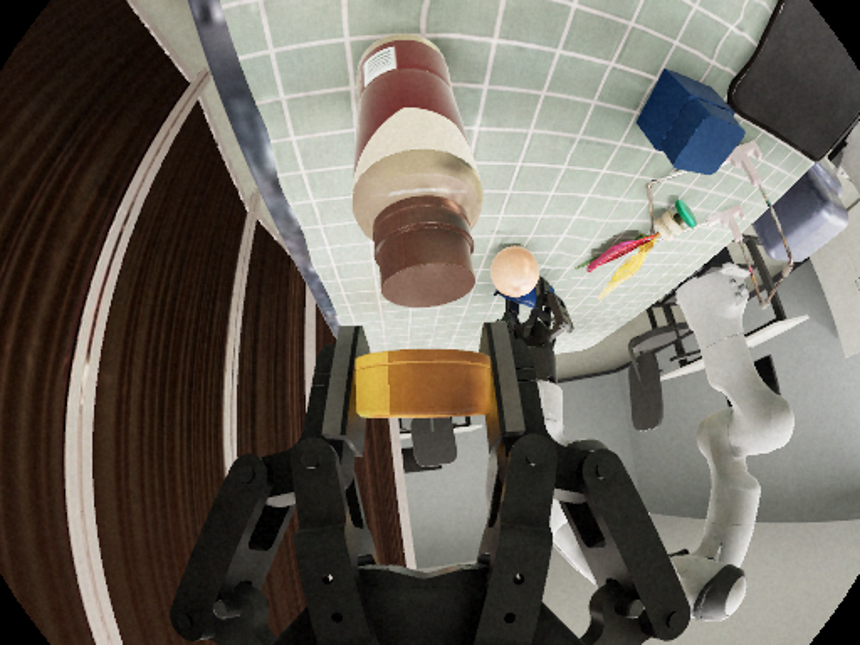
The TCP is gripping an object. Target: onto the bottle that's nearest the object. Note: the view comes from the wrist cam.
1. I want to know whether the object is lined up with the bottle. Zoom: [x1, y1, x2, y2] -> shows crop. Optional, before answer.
[230, 120, 580, 470]
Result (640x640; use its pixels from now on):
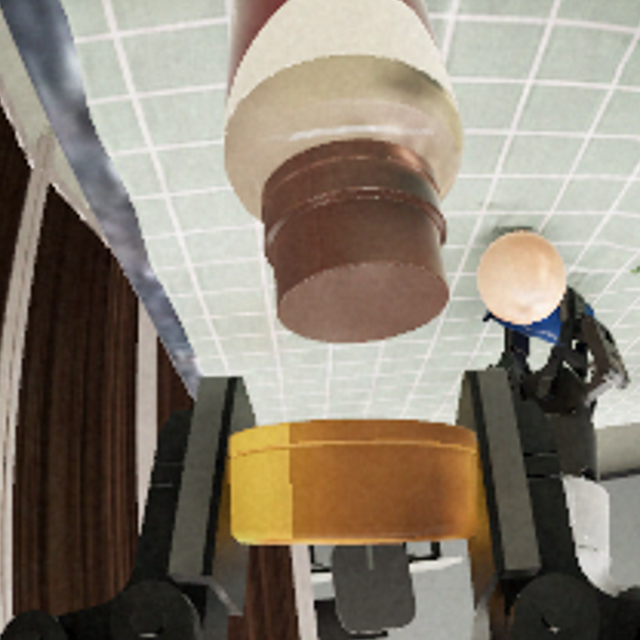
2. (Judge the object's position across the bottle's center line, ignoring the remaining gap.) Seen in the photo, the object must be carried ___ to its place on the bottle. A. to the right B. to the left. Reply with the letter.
A
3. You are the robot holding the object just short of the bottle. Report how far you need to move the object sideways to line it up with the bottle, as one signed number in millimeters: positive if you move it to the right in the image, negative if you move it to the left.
+5 mm
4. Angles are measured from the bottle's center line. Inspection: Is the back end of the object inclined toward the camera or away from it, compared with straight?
The back end is inclined 6° away from the camera.
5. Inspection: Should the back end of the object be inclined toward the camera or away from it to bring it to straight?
The back end should be inclined 6° toward the camera.
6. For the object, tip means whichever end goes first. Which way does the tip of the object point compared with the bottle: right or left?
Right
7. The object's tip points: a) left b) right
b
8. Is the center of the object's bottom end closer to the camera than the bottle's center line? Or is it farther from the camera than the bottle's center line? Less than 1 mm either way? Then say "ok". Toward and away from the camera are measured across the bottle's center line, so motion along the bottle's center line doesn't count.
closer
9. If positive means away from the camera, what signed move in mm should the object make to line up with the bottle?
+12 mm
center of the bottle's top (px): [363, 309]
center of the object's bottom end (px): [353, 440]
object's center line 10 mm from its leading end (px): [354, 502]
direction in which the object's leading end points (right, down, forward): [-0.02, -0.96, 0.26]
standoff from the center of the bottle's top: 30 mm
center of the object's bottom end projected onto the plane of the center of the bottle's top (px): [334, 283]
